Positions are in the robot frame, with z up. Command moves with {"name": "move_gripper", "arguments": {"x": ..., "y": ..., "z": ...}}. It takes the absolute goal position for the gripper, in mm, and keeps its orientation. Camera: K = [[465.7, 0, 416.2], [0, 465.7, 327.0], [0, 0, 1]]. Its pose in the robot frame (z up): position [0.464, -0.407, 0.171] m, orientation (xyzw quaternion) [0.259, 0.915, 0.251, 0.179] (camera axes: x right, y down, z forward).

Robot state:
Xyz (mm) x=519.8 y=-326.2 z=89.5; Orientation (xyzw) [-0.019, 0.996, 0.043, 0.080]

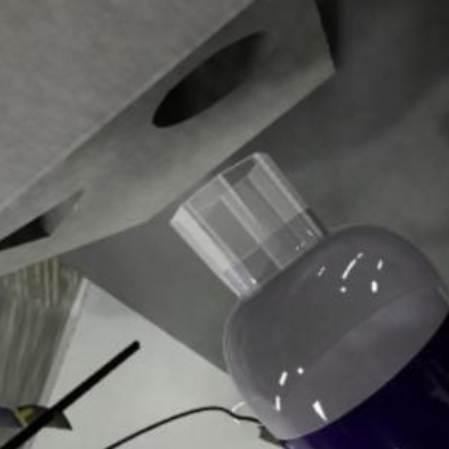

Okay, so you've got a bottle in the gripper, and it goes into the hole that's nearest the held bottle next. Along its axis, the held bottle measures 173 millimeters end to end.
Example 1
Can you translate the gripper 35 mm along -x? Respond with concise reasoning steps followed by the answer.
Now at x=519.8 y=-326.2 z=89.5
Move by x=-35.0 y=0.0 z=0.0
x: 519.8 - 35.0 = 484.8
y: -326.2 + 0.0 = -326.2
z: 89.5 + 0.0 = 89.5
=> {"name": "move_gripper", "arguments": {"x": 484.8, "y": -326.2, "z": 89.5}}

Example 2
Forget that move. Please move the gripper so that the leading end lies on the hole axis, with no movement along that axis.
{"name": "move_gripper", "arguments": {"x": 509.9, "y": -326.2, "z": 84.0}}
